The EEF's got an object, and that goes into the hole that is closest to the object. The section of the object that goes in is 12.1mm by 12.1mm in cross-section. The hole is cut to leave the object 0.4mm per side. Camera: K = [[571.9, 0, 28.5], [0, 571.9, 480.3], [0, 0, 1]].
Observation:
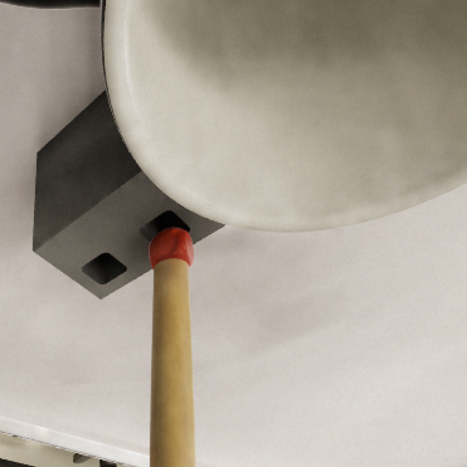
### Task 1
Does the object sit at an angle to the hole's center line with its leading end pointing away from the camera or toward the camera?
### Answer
toward

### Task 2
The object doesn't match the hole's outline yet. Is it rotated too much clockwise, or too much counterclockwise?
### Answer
It's rotated too much clockwise.

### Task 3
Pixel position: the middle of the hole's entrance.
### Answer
[164, 230]

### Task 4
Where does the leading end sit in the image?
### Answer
[171, 235]

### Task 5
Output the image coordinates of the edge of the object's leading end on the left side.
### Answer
[153, 237]

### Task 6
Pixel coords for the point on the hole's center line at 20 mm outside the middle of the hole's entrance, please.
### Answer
[167, 279]

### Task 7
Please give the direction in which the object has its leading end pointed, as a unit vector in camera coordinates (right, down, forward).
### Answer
[0.05, -0.98, 0.21]

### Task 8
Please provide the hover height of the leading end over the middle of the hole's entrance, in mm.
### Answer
2.4 mm

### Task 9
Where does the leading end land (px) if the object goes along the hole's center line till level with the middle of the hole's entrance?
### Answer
[171, 229]

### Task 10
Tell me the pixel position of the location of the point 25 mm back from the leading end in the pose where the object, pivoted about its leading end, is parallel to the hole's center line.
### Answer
[175, 298]

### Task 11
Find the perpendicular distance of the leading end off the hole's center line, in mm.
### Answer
2.0 mm
